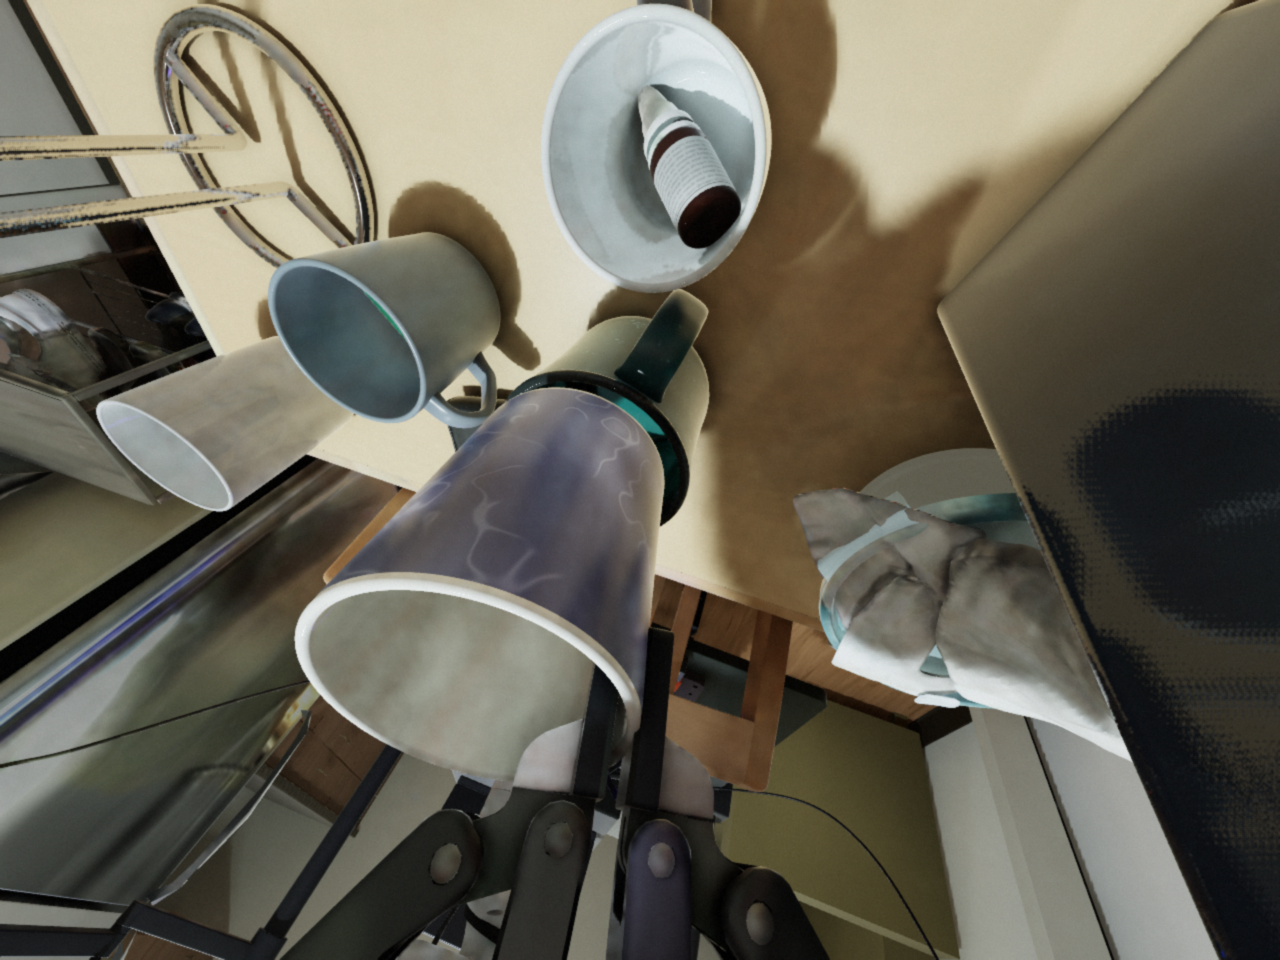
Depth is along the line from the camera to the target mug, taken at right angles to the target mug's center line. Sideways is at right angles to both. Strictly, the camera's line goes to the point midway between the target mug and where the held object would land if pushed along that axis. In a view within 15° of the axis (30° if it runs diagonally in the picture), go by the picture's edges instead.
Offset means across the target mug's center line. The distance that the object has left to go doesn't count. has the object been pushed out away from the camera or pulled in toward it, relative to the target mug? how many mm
pulled in toward the camera, 30 mm
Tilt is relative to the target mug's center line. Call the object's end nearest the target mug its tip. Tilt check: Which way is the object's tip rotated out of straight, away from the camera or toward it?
The tip is rotated 10° away from the camera.
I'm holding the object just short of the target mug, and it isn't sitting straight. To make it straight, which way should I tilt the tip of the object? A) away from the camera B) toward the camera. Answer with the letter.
B
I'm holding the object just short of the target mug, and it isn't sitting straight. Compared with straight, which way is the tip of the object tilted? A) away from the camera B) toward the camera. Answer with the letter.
A
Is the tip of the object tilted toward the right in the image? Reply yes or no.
no
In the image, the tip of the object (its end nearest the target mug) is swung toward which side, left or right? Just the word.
left
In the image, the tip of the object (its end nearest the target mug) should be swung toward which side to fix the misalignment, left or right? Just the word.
right
